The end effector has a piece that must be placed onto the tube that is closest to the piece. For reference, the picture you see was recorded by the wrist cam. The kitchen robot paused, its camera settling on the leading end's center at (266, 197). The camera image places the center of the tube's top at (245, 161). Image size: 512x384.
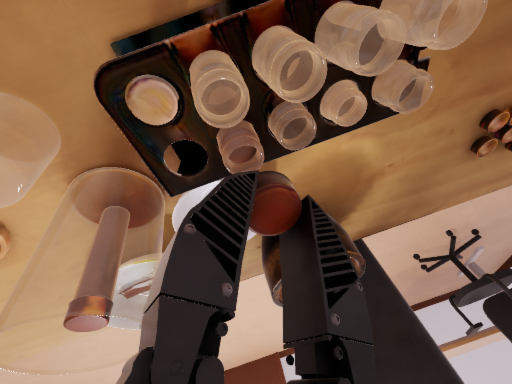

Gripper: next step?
Swing the piece's rear end 15° away from the camera, pivoting on its leading end. Shift the piece 0.42 cm left and 0.17 cm towards the camera. Then push it straight on.
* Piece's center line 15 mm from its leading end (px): (272, 211)
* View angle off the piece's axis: 30°
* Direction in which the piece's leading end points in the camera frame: [-0.16, -0.45, 0.88]
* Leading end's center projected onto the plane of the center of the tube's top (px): (251, 160)
